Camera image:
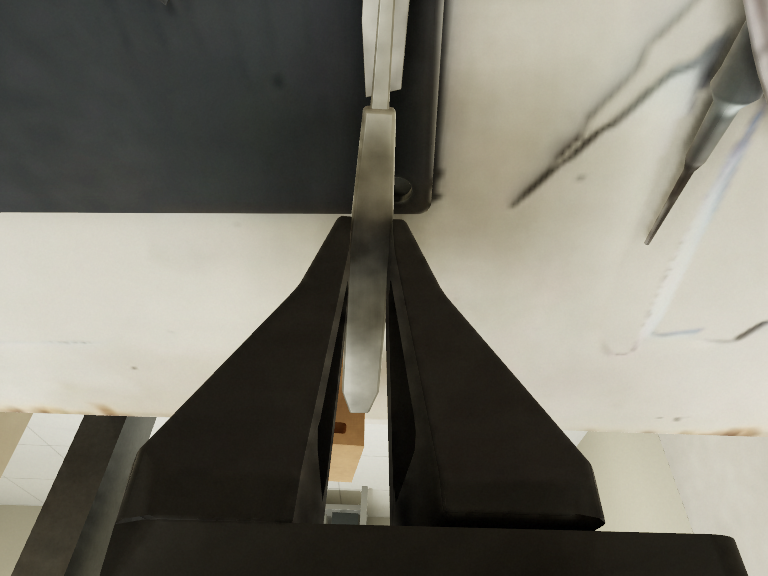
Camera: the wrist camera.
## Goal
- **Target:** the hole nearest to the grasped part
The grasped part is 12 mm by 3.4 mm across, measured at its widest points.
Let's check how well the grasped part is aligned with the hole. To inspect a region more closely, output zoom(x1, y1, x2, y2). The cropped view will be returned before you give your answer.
zoom(300, 310, 440, 450)
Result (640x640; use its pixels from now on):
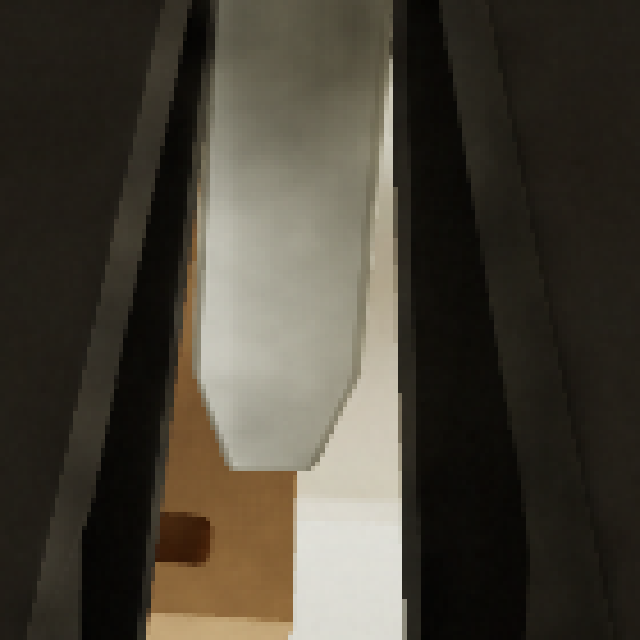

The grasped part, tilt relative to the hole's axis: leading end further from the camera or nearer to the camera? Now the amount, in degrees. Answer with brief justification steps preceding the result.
If it were straight, the grasped part would be seen about 28° from end-on
It's seen about 38° from end-on
Its tail end leans 38 - 28 = 10° further from the camera, so its leading end points nearer to the camera
=> Nearer, 10°

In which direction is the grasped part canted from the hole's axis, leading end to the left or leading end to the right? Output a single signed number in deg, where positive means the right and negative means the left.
8

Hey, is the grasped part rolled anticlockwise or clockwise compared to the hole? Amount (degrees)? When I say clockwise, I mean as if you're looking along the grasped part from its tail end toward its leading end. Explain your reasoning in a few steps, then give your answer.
Across its leading end, its midline runs from [221, 458] to [320, 458]
Matched to the hole, that would run from [221, 457] to [320, 459]
So it's rolled about 1° anticlockwise
=> Anticlockwise, 1°

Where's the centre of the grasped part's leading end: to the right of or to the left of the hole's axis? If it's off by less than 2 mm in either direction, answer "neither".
Right

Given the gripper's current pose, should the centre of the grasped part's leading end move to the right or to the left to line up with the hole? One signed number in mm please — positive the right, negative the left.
-8.8

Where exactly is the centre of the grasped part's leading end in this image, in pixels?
[270, 458]

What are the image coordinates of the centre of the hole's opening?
[130, 534]

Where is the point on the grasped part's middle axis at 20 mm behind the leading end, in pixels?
[282, 269]

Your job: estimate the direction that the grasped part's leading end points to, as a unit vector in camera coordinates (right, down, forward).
[-0.07, 0.79, 0.61]

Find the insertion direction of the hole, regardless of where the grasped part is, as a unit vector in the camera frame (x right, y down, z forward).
[-0.18, 0.65, 0.74]

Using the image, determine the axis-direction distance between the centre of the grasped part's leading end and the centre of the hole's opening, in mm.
16.0 mm

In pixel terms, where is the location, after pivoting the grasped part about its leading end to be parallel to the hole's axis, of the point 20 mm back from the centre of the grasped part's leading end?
[312, 319]
